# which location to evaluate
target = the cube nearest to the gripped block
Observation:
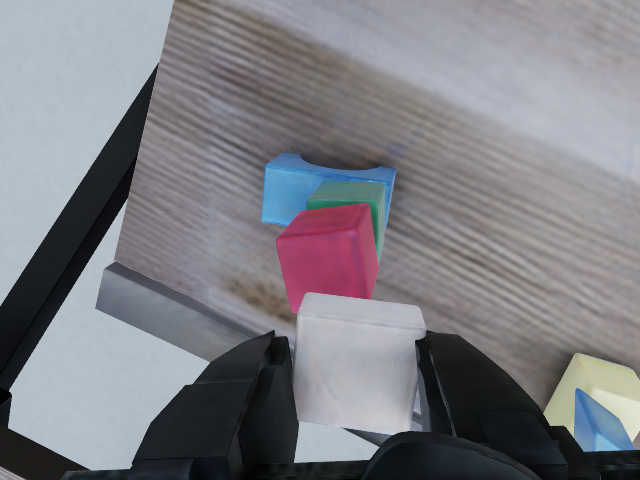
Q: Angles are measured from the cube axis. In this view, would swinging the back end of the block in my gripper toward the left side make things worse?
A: No
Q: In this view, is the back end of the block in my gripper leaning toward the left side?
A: No
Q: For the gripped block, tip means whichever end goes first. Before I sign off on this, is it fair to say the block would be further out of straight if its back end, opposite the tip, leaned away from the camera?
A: No
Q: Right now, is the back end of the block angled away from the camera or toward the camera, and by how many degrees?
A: Toward the camera, 11 degrees
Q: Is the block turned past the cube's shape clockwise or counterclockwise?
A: clockwise
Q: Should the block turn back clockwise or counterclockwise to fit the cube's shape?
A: counterclockwise
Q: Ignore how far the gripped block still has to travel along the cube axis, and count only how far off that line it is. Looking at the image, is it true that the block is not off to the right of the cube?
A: No
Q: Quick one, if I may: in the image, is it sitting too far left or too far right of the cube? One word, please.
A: right
